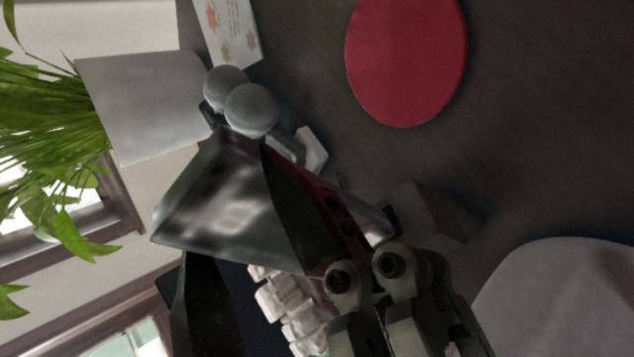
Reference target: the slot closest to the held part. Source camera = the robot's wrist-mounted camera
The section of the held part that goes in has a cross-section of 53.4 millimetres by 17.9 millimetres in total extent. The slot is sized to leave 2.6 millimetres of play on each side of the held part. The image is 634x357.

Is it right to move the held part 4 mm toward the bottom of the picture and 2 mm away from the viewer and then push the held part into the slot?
No. That move goes the wrong way. Tilt the held part's tail end 6 degrees away from the viewer, pivoting on its leading end. Roll it 7 degrees clockwise, as seen from its tail end. Shift the held part 4 mm toward the top of the picture and 2 mm away from the viewer. Then push it straight in.
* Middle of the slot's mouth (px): (361, 242)
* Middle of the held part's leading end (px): (358, 247)
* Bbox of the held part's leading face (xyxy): [325, 211, 398, 282]
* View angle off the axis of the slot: 43 degrees
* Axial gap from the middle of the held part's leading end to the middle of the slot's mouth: 3 mm
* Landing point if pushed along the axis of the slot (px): (362, 248)
